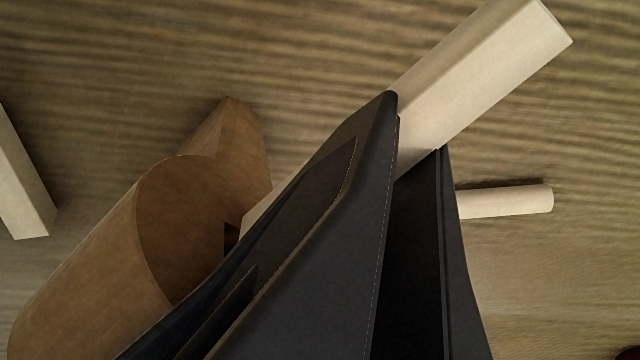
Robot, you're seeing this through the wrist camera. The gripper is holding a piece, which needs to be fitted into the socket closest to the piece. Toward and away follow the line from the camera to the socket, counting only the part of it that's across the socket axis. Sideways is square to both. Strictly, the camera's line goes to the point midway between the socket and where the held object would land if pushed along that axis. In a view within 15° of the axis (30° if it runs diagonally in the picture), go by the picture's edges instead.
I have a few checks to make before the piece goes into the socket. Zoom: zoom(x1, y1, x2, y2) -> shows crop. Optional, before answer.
zoom(190, 190, 320, 320)
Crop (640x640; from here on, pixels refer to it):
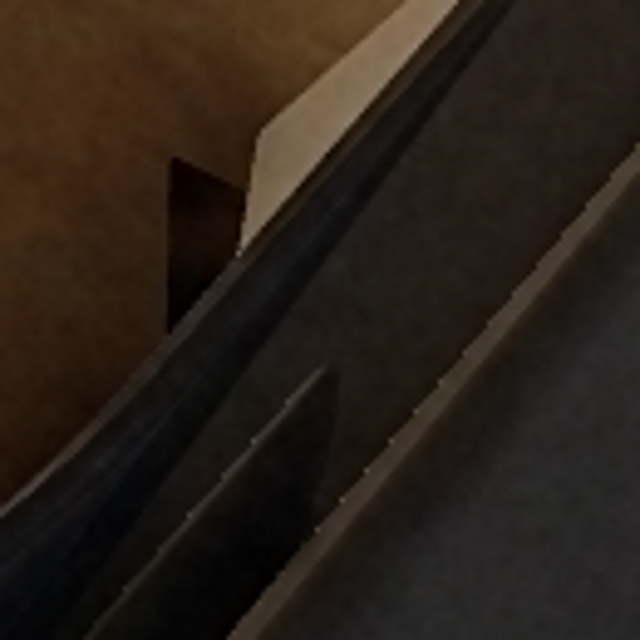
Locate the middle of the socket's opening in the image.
x=283, y=317
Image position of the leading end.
x=339, y=278
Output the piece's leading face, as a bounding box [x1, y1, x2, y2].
[226, 129, 442, 433]
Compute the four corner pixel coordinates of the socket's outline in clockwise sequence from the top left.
x=170, y=152, x=387, y=265, x=398, y=485, x=165, y=375
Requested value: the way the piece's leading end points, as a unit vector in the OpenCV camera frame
[-0.68, 0.58, 0.43]
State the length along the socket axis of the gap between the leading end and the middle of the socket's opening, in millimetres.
2.3 mm
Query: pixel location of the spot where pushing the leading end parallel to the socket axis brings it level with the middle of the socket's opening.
x=304, y=308
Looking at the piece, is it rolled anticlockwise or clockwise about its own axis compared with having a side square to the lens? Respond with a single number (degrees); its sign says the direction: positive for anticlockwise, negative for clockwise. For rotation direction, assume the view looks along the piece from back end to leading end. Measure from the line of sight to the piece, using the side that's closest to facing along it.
+28
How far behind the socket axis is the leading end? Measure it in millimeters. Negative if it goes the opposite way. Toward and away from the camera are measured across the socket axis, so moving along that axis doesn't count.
+1.5
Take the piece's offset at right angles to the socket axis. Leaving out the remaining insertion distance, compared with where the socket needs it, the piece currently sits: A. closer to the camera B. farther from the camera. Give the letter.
B
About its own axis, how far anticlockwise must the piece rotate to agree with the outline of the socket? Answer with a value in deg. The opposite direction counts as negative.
+8
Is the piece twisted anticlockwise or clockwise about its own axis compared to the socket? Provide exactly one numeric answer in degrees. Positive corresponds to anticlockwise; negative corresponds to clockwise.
-8
